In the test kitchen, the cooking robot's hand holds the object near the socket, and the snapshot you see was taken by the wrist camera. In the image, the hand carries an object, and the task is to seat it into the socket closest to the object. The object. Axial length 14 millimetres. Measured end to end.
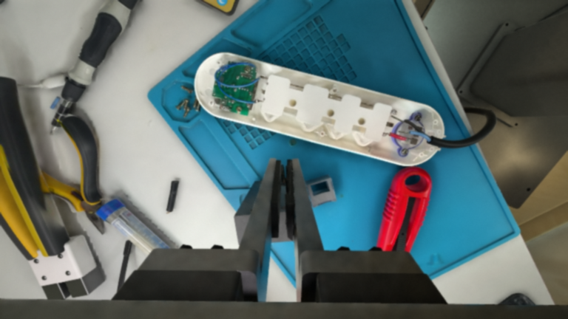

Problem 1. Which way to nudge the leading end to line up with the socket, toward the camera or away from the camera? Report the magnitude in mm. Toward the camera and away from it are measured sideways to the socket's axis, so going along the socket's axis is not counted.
away, 2 mm
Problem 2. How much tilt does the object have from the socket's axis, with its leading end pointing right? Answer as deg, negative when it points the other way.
0
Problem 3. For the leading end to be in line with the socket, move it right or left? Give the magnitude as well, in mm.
0 mm
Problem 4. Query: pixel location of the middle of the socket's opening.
(286,207)
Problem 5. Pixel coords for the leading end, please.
(284,185)
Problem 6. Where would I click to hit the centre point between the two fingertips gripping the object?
(284,173)
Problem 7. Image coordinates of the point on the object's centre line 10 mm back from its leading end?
(282,170)
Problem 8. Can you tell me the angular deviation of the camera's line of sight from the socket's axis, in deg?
66°
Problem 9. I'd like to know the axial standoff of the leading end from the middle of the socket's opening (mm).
16 mm
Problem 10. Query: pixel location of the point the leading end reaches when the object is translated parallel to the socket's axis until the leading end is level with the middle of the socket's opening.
(286,208)
